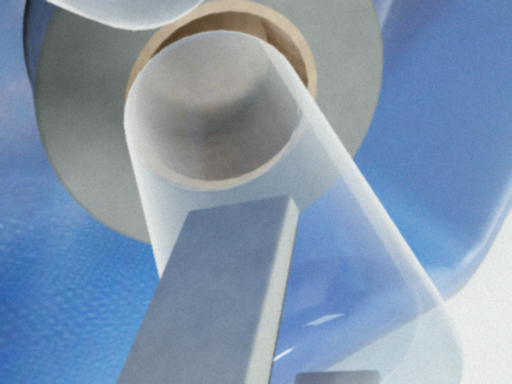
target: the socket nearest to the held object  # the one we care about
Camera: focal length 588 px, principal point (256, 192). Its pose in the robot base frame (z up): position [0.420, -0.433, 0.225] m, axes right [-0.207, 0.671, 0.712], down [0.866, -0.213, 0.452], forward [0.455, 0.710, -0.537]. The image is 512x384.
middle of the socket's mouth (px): (226, 102)
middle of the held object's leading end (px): (215, 117)
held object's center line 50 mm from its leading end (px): (250, 197)
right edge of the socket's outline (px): (308, 90)
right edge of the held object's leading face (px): (301, 108)
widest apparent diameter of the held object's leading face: 180 px
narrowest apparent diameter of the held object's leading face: 158 px
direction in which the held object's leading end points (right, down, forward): [-0.25, -0.55, 0.79]
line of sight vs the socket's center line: 29 degrees
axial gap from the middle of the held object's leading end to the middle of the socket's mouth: 5.0 mm
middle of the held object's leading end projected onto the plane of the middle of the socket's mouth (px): (211, 111)
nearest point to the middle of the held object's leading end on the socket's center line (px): (230, 107)

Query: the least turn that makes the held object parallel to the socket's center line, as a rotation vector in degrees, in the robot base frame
[-5, -3, -2]

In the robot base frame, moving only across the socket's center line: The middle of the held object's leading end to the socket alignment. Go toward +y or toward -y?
+y

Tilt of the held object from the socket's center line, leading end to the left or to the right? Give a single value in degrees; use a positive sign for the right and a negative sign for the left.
6

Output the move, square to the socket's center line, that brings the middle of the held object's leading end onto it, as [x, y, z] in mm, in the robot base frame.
[-3.8, 4.3, 2.1]

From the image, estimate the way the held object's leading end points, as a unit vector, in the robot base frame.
[-0.07, 0.52, -0.85]

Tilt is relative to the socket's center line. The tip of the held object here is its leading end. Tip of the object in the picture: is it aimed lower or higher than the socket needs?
higher

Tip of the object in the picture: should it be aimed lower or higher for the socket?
lower

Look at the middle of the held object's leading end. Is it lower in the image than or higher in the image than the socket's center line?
lower
